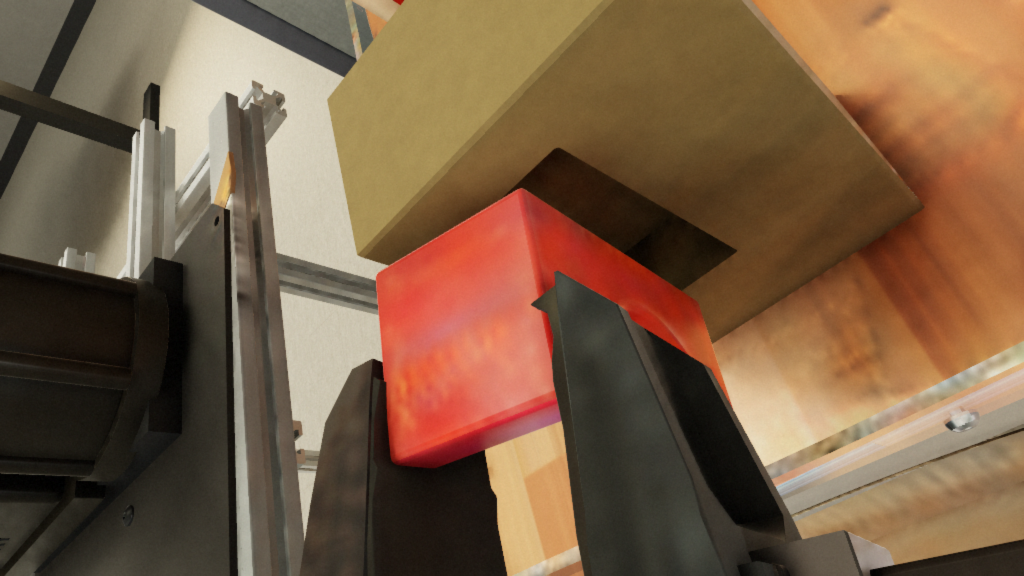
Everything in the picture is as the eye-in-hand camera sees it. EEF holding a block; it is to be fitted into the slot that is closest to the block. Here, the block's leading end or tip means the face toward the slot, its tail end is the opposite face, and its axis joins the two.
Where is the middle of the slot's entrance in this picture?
(604, 252)
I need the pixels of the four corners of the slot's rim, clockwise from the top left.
(440, 255), (557, 146), (738, 250), (635, 323)
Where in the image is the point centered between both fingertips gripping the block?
(509, 346)
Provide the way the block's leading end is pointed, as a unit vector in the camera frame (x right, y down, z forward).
[-0.17, -0.88, 0.45]
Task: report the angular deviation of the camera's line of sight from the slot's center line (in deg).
57.4
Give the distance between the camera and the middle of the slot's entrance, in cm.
13.7 cm
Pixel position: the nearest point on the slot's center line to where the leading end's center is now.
(624, 297)
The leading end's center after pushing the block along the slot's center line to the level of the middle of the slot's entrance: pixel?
(538, 240)
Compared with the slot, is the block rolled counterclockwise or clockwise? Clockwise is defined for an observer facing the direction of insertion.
clockwise
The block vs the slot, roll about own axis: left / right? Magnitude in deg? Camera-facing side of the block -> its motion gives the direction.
6.9 deg right
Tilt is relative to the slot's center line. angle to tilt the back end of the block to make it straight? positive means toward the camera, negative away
+4.9°
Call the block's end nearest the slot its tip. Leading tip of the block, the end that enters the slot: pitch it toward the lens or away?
Away
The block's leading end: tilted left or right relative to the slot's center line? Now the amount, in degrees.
7.6 deg right
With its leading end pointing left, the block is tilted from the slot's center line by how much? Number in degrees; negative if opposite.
-7.6
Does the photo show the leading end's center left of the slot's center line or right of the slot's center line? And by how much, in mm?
11 mm left
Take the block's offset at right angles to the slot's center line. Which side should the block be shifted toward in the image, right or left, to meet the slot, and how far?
Right, 11 mm
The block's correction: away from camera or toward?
Away from the camera.
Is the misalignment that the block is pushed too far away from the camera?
No
